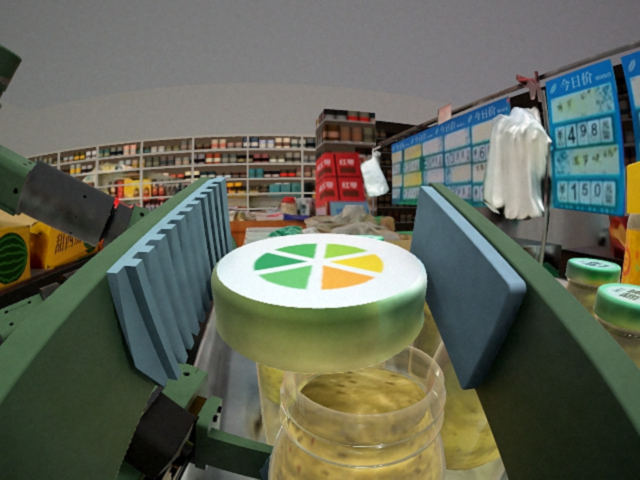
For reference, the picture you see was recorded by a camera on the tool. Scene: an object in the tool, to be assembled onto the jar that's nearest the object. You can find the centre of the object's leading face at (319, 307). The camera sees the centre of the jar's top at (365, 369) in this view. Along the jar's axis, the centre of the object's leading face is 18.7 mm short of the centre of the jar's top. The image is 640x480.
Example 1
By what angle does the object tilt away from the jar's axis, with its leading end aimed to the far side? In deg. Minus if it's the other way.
9
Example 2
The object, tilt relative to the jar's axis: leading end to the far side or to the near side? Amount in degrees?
9 degrees to the far side
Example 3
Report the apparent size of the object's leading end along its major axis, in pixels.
208
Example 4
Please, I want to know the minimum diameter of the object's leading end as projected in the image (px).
106
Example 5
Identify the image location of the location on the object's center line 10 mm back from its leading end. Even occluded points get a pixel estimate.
(318, 271)
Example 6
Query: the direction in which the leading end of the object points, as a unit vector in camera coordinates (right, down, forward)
[0.01, 0.96, 0.28]
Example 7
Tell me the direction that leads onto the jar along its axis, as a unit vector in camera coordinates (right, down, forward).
[0.01, 0.99, 0.12]
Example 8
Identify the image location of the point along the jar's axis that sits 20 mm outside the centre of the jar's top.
(368, 302)
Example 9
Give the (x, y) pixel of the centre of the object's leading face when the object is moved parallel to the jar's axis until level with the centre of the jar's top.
(319, 370)
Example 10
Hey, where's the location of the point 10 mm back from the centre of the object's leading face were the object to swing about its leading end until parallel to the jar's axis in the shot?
(318, 269)
